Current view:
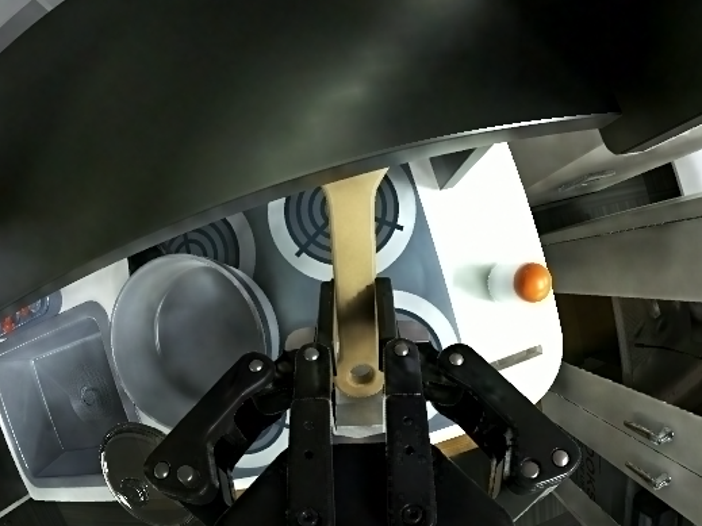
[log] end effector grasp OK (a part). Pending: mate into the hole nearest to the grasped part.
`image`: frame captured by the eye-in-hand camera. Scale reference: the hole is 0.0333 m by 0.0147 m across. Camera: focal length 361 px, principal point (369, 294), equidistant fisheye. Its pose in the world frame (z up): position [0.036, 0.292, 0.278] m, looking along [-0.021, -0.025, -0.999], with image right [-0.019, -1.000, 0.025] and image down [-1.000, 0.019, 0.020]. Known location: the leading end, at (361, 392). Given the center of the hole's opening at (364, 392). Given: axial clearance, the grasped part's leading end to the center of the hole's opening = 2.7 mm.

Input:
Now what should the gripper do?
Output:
Swing the part's rear end 7.7 degrees closer to the camera, pivoting on its leading end. Twist it 5.2 degrees clockwise, as seen from its rear end. Move the part 1.7 mm right and 2.6 mm farther from the camera. Then push it straight in.

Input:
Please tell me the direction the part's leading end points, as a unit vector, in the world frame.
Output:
[-0.93, -0.03, -0.36]

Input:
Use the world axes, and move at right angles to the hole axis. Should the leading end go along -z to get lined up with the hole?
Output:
yes

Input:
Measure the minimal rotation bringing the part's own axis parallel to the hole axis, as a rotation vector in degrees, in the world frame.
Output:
[0, -8, -1]

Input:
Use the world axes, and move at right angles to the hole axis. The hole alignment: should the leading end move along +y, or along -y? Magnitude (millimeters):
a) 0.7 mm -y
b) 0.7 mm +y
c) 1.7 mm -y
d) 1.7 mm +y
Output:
c

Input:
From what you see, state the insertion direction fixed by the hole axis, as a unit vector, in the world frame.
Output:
[-0.88, -0.02, -0.48]

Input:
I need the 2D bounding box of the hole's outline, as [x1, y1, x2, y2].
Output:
[333, 381, 397, 403]

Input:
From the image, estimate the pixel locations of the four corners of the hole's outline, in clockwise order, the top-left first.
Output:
(334, 384), (394, 381), (397, 401), (333, 403)

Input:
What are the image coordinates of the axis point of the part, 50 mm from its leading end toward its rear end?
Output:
(356, 305)

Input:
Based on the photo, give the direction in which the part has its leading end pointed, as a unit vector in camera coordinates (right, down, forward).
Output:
[0.04, 0.92, 0.38]

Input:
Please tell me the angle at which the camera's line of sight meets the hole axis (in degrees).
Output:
44.5 degrees

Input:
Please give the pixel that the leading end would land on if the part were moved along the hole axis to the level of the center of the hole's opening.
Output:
(361, 396)
